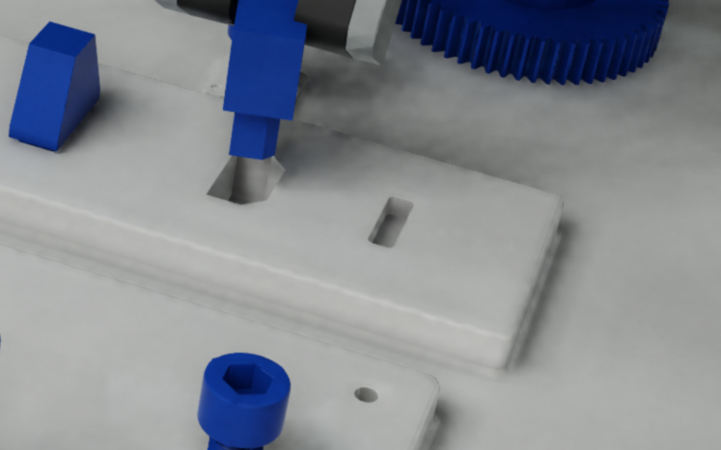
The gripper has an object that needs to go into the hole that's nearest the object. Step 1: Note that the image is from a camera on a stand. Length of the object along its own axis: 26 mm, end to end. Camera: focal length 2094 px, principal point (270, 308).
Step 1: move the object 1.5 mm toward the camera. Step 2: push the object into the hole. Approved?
Yes. It's already straight, so go ahead.
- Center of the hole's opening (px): (247, 175)
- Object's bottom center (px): (255, 133)
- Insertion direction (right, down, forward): [-0.14, 0.80, 0.58]
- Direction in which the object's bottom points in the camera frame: [-0.13, 0.79, 0.60]
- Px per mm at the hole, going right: 5.5
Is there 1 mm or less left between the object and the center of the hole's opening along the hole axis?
No
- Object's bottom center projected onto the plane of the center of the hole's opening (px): (248, 171)
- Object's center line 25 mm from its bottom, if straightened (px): (275, 10)
